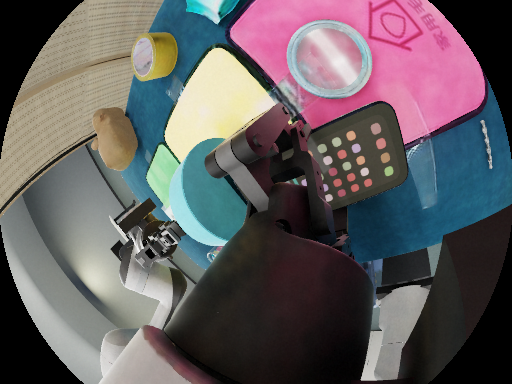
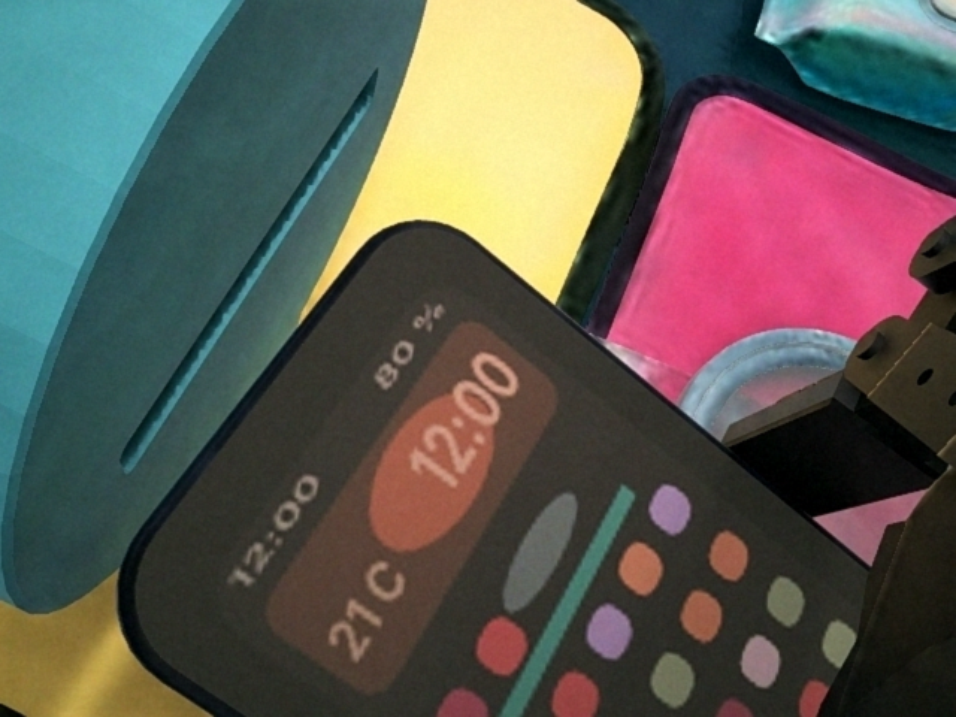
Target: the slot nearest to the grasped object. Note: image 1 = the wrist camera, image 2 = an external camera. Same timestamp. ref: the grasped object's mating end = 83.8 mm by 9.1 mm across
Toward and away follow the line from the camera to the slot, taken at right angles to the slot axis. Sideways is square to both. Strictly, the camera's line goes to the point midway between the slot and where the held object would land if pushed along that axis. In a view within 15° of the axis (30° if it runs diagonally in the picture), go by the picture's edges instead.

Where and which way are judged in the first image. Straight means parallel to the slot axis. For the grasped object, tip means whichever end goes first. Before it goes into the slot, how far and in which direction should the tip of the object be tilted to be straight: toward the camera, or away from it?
14° away from the camera

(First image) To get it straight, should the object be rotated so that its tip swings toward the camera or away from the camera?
Away from the camera

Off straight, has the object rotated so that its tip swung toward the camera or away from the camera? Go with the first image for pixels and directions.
Toward the camera

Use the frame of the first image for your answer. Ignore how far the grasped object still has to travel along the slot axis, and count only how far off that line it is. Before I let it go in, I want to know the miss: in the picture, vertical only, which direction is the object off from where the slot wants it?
Down

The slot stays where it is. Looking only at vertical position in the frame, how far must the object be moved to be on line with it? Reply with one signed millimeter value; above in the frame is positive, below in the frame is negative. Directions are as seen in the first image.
+25.9 mm
